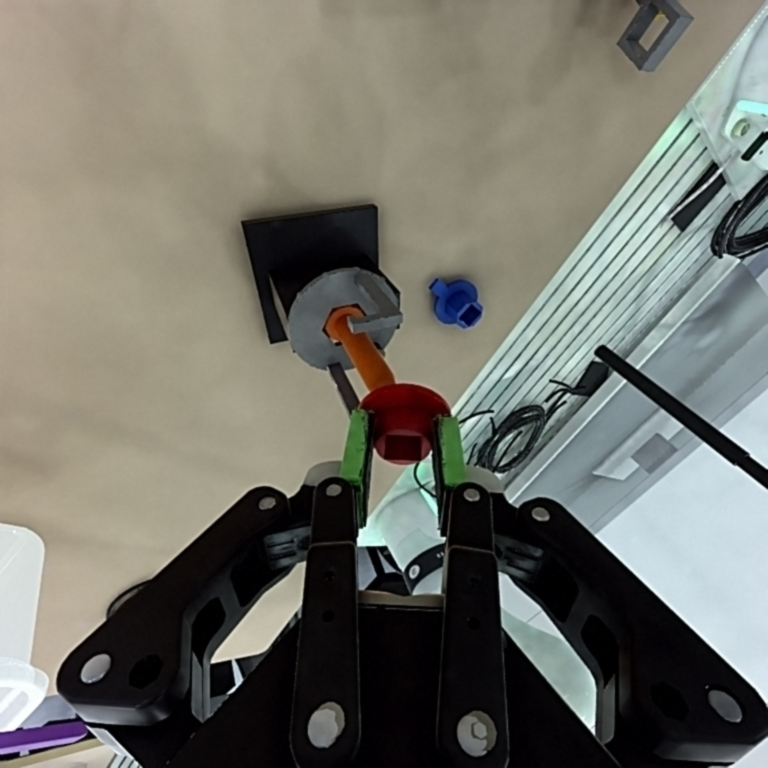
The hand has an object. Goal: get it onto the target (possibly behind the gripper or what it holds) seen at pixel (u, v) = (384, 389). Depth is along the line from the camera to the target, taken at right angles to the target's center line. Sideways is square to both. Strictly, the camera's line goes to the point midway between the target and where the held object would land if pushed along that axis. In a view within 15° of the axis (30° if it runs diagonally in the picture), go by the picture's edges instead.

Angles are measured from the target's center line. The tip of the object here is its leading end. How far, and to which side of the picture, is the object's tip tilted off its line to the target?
23.0° to the right
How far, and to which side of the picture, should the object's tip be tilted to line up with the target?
23.0° to the left
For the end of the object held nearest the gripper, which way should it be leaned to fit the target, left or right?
right
